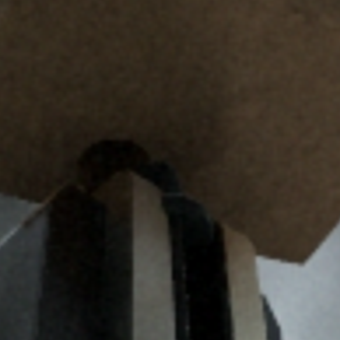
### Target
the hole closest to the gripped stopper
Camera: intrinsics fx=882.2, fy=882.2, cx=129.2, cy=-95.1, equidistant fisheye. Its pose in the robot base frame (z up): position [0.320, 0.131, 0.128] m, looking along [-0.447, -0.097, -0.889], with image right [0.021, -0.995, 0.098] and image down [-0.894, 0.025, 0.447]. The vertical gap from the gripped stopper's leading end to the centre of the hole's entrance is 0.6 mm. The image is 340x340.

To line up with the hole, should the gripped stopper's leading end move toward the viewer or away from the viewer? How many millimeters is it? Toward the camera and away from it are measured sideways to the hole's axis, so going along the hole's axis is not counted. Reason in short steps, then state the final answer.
Leading end at (152, 176), hole at (112, 168)
Gap along the axis ≈ 0.6 mm
Pushed straight in, it lands at (151, 173)
Its miss has a component of 10.9 px away from the viewer
Scale that way ≈ 6.22 px/mm
Offset = 10.9 / 6.22 = 1.8 mm
=> 1.8 mm toward
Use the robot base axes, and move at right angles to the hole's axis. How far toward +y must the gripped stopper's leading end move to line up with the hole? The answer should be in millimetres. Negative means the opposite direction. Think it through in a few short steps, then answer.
Move to the right ≈ -4.3 mm, along [0.13, -0.99, 0.00]
Move away from the viewer ≈ -1.8 mm, along [-0.99, -0.13, 0.00]
y: -4.3 × -0.99 + -1.8 × -0.13 = 4.5 mm
=> 4.5
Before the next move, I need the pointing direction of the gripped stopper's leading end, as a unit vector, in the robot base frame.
[-0.02, 0.01, -1.00]
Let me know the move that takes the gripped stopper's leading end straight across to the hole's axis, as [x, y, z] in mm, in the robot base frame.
[1.2, 4.4, 0.0]
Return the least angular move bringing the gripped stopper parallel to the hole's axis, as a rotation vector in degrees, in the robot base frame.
[-1, -1, 0]
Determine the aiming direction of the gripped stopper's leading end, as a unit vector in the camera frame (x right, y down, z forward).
[-0.11, -0.43, 0.90]
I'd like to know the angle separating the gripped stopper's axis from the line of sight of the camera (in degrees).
44
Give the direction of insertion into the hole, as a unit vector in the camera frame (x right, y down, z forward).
[-0.10, -0.45, 0.89]
